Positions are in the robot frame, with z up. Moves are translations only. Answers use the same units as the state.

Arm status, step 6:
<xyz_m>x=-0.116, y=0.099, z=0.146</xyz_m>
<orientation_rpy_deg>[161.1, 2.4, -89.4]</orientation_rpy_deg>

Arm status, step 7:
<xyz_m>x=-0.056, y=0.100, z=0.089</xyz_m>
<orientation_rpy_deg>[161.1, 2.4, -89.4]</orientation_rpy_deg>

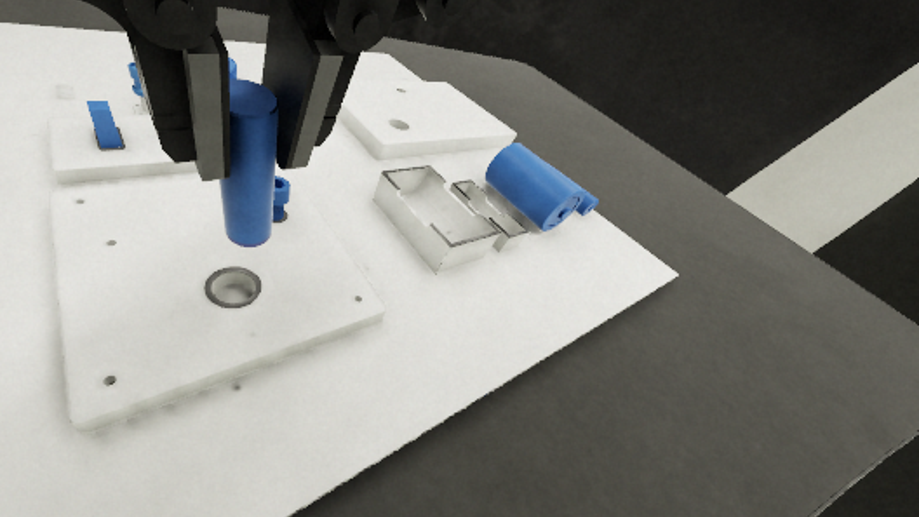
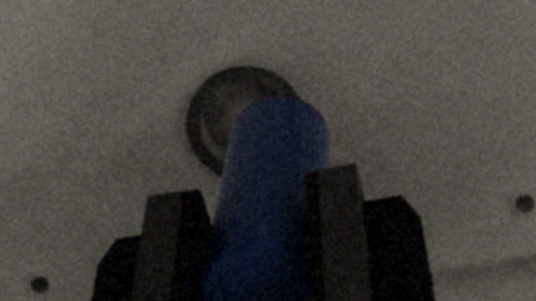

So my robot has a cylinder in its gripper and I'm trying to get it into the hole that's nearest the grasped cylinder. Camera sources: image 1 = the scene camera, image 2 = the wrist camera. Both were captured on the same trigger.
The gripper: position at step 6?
x=-0.116, y=0.099, z=0.146
